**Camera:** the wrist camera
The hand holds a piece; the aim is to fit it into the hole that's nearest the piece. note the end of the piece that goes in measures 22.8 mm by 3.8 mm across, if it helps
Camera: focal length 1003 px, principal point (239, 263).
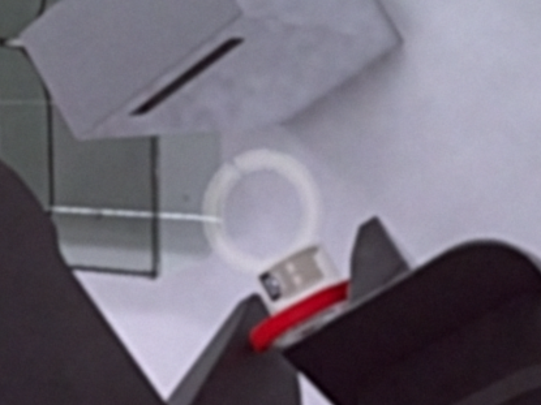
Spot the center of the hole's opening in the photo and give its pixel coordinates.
(185, 78)

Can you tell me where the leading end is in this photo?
(232, 160)

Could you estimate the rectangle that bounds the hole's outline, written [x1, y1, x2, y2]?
[125, 36, 247, 116]

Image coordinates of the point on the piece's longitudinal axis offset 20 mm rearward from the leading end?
(284, 253)

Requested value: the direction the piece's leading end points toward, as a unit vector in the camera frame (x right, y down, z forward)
[-0.47, -0.86, 0.20]

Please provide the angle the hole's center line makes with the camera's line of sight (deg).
74

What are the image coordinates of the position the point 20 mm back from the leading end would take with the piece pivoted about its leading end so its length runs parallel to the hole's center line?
(286, 254)

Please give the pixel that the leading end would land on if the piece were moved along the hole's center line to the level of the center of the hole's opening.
(185, 78)

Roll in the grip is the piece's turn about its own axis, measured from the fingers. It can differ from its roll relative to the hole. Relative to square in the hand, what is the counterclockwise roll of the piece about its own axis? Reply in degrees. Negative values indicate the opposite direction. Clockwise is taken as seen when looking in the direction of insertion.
-5

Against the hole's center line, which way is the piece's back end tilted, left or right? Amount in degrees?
1° left

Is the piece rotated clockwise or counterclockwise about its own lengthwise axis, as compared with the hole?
Clockwise

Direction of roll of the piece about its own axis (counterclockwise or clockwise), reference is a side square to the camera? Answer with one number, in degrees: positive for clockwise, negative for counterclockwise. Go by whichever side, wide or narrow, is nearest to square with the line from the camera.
-18

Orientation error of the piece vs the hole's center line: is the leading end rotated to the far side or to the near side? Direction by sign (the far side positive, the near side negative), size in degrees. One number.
7

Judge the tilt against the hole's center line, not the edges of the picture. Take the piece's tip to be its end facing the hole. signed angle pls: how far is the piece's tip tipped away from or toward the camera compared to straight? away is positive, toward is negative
+7°
